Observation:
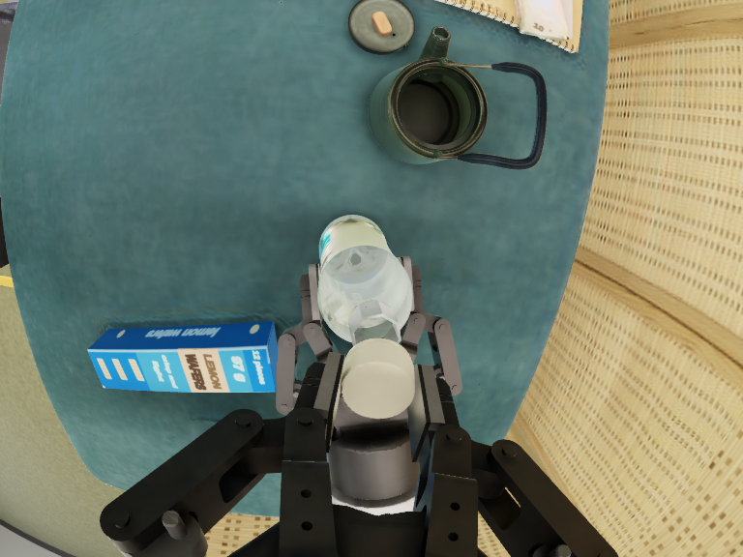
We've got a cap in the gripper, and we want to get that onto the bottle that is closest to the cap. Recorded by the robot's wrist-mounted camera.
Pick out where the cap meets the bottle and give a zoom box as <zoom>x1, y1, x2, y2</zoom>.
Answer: <zoom>280, 270, 430, 420</zoom>
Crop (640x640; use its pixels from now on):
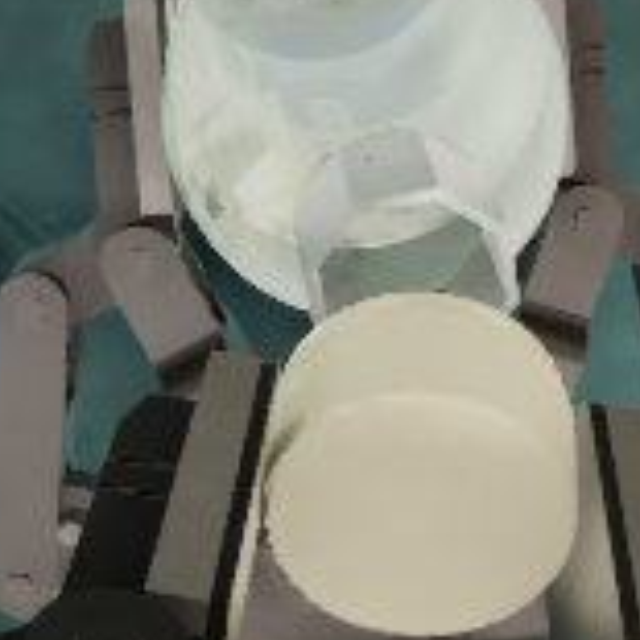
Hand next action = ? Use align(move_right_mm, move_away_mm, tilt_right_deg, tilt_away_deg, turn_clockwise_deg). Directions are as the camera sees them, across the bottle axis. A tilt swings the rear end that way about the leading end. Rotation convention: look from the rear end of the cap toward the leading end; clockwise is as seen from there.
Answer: align(2.6, -3.5, 9, 3, 0)
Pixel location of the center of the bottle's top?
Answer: (412, 287)
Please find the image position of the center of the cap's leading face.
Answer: (421, 413)
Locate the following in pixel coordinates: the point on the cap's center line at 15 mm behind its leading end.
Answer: (417, 502)
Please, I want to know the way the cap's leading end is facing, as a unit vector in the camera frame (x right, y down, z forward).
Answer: [0.04, -0.35, 0.94]
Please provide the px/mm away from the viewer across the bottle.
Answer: 7.4
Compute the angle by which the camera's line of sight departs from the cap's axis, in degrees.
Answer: 35 degrees
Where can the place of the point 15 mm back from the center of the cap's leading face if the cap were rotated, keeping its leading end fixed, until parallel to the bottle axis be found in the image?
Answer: (444, 503)
